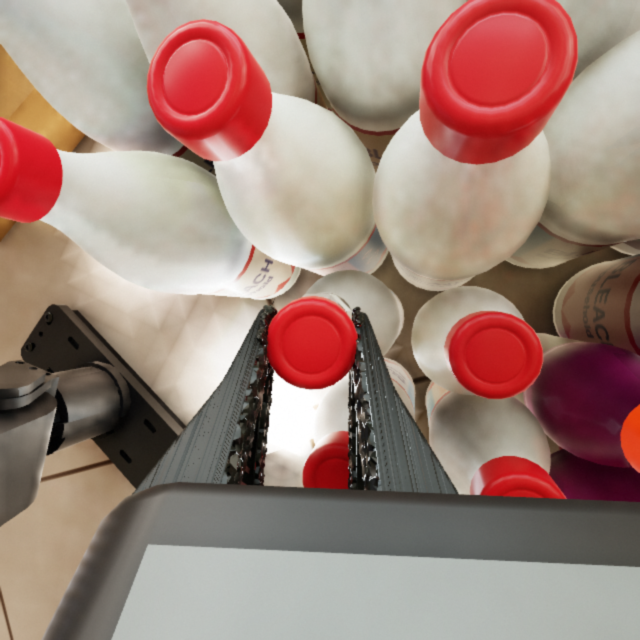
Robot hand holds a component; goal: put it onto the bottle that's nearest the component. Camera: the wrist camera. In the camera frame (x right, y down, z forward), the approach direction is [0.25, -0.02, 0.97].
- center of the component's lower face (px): (312, 338)
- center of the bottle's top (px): (317, 323)
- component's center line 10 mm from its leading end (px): (311, 343)
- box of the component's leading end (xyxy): [269, 295, 355, 381]
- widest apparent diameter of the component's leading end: 86 px
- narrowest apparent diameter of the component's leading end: 85 px
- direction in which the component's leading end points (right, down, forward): [0.00, -0.09, 1.00]
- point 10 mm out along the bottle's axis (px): (309, 324)
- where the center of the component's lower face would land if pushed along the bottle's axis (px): (320, 336)
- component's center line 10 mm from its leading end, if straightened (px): (304, 341)
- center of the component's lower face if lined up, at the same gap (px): (309, 324)
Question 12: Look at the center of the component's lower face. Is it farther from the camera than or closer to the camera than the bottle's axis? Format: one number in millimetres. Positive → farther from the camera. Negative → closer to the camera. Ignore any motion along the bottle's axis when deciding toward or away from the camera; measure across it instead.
-0.3
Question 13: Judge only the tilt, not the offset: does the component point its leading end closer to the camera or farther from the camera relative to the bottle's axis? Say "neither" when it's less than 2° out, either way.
farther
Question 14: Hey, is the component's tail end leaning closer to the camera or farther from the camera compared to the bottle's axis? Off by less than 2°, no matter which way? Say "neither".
closer
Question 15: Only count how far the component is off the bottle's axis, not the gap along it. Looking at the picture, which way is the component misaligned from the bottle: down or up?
Down
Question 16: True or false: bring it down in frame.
False
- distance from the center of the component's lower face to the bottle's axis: 4.9 mm
